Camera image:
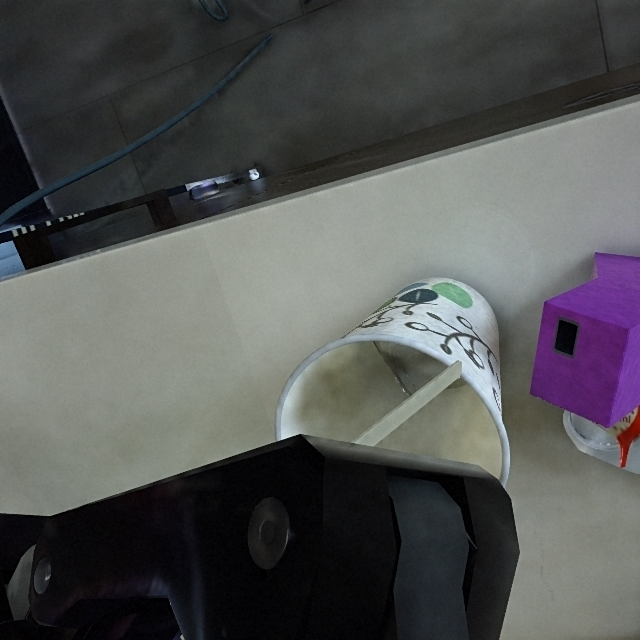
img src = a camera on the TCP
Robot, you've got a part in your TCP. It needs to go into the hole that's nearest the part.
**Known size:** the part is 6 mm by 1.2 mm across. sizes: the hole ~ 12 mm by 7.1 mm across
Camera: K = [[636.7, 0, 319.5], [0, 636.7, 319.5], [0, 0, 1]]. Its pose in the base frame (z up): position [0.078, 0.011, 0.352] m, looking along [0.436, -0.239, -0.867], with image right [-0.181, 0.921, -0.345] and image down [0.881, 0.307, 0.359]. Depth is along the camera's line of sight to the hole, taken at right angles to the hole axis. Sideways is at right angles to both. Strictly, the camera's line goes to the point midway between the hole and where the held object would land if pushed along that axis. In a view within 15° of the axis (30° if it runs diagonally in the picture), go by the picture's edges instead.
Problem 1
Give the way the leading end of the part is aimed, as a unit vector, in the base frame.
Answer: [-0.09, 0.31, -0.95]
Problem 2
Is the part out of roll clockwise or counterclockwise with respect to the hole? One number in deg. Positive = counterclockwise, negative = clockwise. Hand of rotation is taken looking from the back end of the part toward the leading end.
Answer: 1.4
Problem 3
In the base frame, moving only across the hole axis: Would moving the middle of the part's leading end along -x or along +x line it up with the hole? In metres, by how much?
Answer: 0.0007 m -x
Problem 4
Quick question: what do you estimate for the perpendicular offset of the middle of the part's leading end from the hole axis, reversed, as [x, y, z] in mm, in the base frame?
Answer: [-0.7, 8.6, 4.7]
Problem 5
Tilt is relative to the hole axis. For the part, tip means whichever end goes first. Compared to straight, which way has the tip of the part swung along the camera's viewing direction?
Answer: Away from the camera
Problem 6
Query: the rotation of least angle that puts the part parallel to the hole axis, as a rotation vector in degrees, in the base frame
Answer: [10, 1, -1]
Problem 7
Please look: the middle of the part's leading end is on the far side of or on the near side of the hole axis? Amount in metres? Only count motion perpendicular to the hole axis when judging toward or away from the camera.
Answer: 0.0066 m to the far side
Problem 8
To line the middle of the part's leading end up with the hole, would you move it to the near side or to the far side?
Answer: near side
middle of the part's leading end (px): (460, 366)
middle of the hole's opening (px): (565, 337)
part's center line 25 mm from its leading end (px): (420, 398)
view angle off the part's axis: 36.7°
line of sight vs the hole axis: 34.3°
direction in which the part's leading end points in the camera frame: [0.63, -0.32, 0.71]
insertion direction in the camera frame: [0.76, -0.26, 0.60]
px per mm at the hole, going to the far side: 2.4
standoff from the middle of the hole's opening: 0.0489 m
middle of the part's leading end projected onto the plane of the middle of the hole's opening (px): (542, 327)
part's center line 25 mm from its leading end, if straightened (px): (409, 392)
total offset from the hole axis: 0.0098 m
